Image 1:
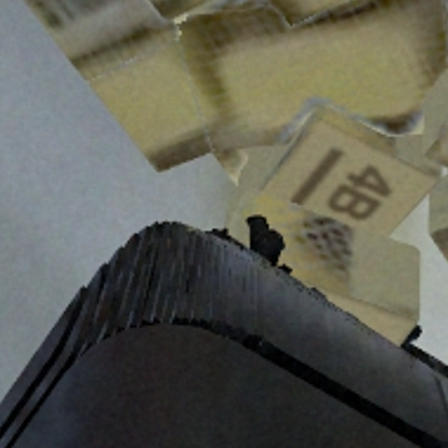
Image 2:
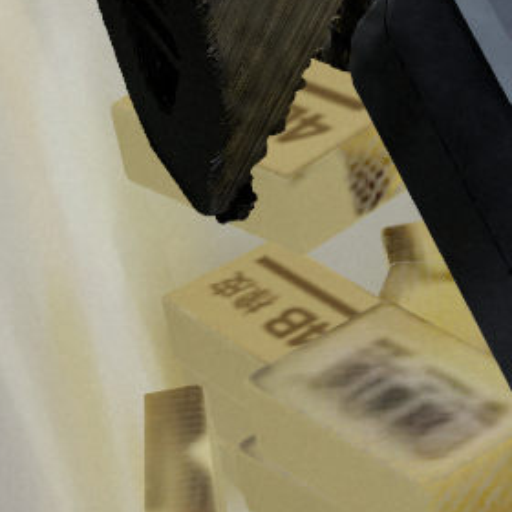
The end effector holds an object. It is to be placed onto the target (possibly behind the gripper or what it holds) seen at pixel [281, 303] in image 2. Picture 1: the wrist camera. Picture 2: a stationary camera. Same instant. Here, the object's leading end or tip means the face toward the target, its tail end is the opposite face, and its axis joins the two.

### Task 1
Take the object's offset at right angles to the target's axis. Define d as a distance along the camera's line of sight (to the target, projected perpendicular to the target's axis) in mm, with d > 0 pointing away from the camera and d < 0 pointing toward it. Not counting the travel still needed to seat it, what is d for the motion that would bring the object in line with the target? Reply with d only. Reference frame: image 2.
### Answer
-3

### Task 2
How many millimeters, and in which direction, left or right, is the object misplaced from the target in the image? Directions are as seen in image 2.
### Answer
2 mm, right

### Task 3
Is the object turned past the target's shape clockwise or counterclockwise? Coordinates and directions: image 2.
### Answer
counterclockwise
